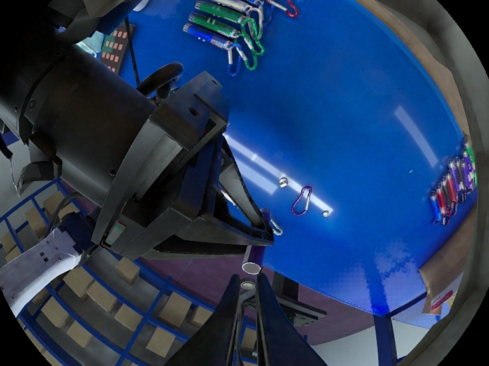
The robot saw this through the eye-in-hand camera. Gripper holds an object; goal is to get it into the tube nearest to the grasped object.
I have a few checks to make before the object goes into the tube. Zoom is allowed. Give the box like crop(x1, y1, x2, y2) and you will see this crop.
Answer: crop(200, 230, 300, 330)
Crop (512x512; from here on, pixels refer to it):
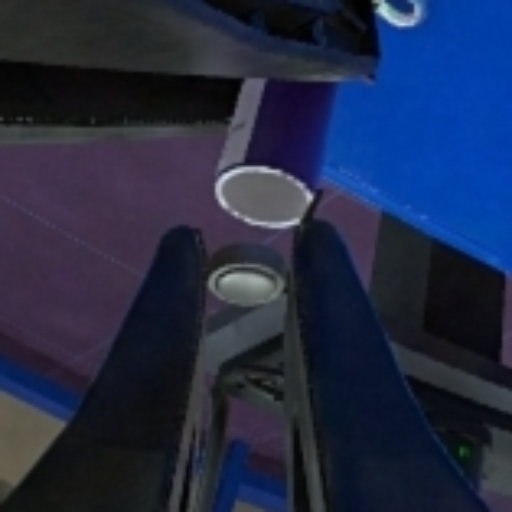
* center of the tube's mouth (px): x=264, y=197
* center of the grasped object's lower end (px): x=247, y=264
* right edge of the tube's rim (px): x=307, y=207
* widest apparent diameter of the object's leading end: 78 px
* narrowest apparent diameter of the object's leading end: 45 px
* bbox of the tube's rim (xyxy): [221, 170, 307, 222]
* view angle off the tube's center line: 54°
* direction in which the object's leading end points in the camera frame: [0.04, -0.38, 0.92]

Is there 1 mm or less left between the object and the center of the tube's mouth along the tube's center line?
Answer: no
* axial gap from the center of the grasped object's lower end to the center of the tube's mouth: 11.5 mm
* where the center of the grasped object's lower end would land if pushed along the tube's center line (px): x=267, y=187
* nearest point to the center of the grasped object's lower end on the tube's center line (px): x=243, y=273

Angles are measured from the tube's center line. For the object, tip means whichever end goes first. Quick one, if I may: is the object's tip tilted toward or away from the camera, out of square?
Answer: Away

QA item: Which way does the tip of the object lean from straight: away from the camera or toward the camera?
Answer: The tip leans 6° away from the camera.

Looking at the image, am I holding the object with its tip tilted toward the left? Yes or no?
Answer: Yes

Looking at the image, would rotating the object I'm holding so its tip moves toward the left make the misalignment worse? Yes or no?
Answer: Yes

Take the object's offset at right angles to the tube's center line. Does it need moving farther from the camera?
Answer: Yes.

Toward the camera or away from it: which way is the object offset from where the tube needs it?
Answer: Toward
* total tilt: 12°
